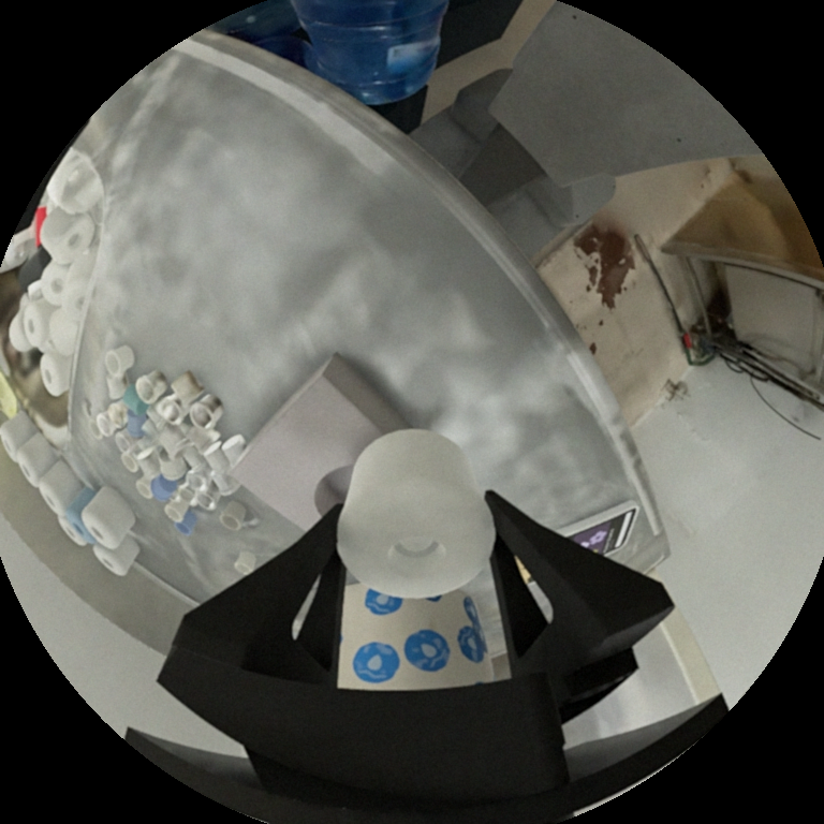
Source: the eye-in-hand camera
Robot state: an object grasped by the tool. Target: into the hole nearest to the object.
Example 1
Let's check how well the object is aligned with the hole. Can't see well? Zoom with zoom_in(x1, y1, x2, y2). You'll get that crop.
zoom_in(280, 280, 630, 630)
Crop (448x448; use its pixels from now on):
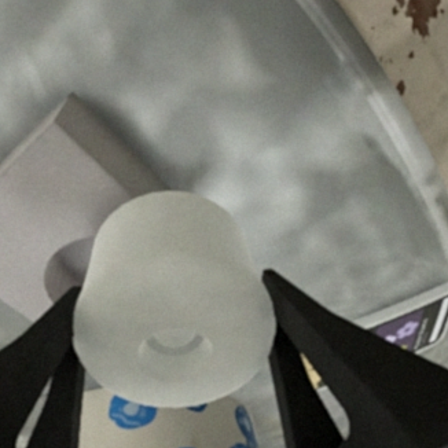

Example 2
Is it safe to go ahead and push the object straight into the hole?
No. Swing the object's rear end 8 degrees away from the viewer, pivoting on its leading end. Shift the object 24.4 mm to the left and 29.4 mm away from the viewer. Then guide it straight in.
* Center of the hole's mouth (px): (109, 288)
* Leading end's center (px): (170, 262)
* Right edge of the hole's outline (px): (175, 289)
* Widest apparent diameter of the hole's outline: 133 px
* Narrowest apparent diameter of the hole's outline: 93 px
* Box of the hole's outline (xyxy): [43, 235, 176, 329]
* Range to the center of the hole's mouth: 17.4 cm
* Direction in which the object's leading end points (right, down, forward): [-0.03, -0.32, 0.95]
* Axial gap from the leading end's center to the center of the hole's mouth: 15.2 mm
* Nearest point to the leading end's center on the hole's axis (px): (106, 313)
